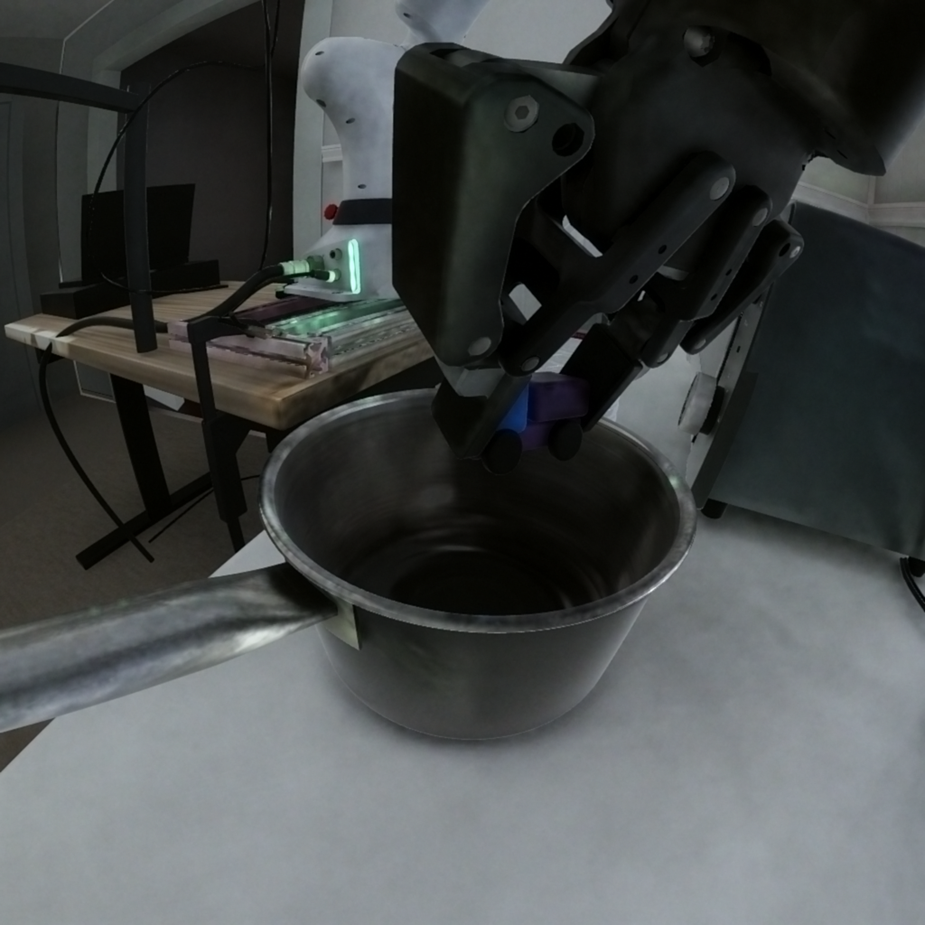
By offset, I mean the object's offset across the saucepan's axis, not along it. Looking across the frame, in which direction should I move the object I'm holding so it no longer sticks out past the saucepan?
To the left.

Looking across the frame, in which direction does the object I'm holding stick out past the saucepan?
To the right.

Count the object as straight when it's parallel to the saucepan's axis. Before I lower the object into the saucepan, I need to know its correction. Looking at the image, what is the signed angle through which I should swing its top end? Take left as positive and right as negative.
-2.9°

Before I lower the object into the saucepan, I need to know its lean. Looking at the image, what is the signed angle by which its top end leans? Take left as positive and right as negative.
2.9°

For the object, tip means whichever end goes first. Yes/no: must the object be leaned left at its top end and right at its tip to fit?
no

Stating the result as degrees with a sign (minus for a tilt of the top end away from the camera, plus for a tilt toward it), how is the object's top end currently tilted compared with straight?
-9.1°

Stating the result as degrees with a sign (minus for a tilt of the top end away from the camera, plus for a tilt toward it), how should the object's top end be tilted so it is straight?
+9.1°

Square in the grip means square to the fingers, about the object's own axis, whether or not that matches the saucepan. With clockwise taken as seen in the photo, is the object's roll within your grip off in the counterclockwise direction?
No

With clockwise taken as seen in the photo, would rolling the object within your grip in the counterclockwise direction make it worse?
No

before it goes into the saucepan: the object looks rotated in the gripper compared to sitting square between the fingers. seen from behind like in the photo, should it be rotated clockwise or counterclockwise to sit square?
counterclockwise
